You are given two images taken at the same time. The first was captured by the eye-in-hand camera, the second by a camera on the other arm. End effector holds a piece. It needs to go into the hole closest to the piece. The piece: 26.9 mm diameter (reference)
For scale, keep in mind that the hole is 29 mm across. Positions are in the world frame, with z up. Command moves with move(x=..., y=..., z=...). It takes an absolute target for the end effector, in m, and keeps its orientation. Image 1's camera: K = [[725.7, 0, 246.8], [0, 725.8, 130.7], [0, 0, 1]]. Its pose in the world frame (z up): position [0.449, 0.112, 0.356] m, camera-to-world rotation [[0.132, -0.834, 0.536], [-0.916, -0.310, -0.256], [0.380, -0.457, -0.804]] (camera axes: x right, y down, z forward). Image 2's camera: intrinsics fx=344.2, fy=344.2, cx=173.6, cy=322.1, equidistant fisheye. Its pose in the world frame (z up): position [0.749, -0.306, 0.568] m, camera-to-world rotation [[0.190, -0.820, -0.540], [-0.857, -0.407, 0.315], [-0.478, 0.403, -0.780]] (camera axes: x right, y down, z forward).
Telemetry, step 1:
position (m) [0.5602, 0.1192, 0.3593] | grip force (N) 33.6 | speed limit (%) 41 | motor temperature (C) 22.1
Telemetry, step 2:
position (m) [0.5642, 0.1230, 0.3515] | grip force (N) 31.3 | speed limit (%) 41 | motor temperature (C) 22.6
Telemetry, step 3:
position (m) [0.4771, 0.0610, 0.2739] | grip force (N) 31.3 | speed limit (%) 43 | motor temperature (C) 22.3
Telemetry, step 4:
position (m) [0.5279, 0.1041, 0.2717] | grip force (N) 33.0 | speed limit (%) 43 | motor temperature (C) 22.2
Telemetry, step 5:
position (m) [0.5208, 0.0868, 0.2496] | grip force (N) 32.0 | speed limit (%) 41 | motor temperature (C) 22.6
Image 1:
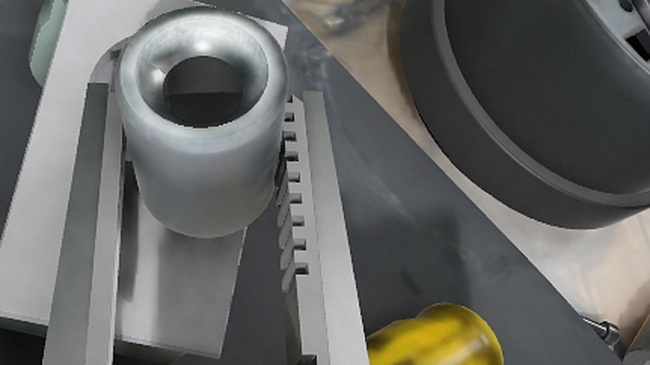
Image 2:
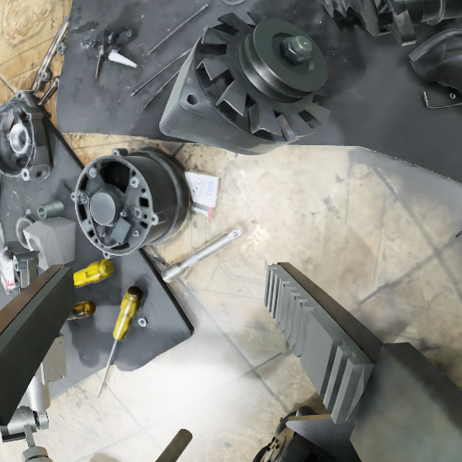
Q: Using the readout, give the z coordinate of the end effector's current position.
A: 0.2496
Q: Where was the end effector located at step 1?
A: [0.5602, 0.1192, 0.3593]
